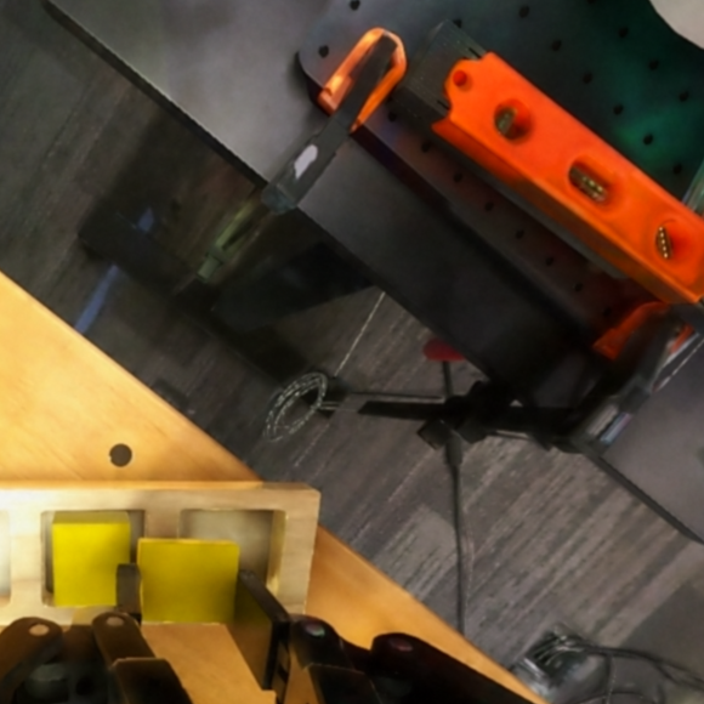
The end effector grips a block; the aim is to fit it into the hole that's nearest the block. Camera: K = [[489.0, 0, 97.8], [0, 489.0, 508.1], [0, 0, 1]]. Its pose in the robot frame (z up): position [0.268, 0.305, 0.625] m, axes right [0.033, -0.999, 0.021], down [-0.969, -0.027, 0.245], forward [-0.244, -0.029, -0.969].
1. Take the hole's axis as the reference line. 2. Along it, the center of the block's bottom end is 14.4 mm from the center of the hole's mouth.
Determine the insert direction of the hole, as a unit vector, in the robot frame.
[0.00, 0.00, -1.00]

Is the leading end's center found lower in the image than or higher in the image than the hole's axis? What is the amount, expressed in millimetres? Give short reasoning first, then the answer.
Leading end at [182, 576], hole at [229, 558]
Gap along the axis ≈ 14.4 mm
Pushed straight in, it lands at [175, 561]
Its miss has a component of 2.9 px toward the bottom of the picture
Scale that way ≈ 2.53 px/mm
Offset = 2.9 / 2.53 = 1.1 mm
Answer: Lower, 1.1 mm

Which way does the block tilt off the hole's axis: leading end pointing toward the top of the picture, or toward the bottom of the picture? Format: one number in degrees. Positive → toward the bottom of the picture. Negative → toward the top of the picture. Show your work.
Leading end at [182, 576]
10 mm back along its center line: [187, 583]
If it were straight, that would be at [188, 588]
The difference has a component of 4.9 px toward the top of the picture
At about 2.87 px/mm, that's 4.9 / 2.87 = 1.7 mm
Its rear end leans asin(1.7 / 10) = 10° that way, so its leading end points toward the bottom of the picture
Answer: 10

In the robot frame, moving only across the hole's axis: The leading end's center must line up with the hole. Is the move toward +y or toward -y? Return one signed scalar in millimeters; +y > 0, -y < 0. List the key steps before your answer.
Move to the right ≈ 20.2 mm, along [0.03, -1.00, 0.00]
Move toward the bottom of the picture ≈ -1.1 mm, along [-1.00, -0.03, 0.00]
y: 20.2 × -1.0 + -1.1 × -0.03 = -20.2 mm
Answer: -20.2

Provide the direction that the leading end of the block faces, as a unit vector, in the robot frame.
[-0.17, -0.03, -0.99]

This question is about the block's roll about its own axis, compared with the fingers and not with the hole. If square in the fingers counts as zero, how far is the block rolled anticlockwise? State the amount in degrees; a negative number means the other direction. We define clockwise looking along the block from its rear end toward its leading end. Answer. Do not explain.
1

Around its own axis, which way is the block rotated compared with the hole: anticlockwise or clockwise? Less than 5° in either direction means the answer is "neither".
neither

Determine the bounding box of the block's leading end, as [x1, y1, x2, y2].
[134, 537, 230, 614]

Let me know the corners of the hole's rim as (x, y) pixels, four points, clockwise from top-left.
[179, 508], [286, 509], [276, 606], [173, 606]

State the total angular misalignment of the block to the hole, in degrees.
10°
